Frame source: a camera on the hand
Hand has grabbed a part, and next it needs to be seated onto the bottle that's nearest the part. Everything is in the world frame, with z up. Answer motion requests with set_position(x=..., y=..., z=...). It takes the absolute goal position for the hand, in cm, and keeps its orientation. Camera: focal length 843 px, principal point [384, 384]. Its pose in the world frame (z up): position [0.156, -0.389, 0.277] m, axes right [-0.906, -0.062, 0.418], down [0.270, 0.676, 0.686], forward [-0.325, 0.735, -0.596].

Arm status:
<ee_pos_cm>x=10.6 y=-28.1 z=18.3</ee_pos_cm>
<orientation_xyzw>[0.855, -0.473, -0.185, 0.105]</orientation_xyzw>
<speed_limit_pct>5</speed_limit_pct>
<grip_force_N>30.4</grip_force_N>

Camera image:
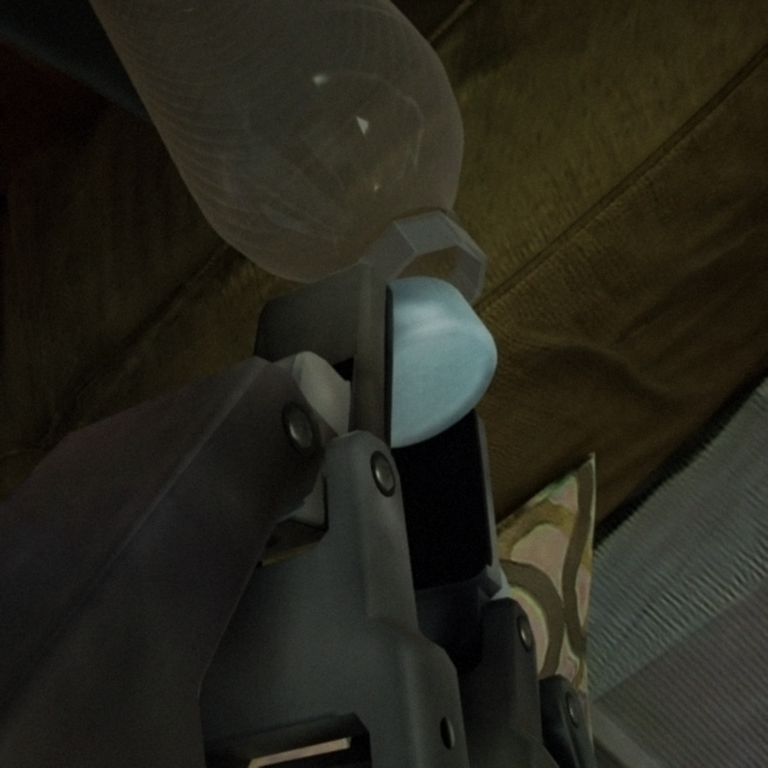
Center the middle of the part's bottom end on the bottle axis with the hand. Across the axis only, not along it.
set_position(x=9.3, y=-28.1, z=18.3)
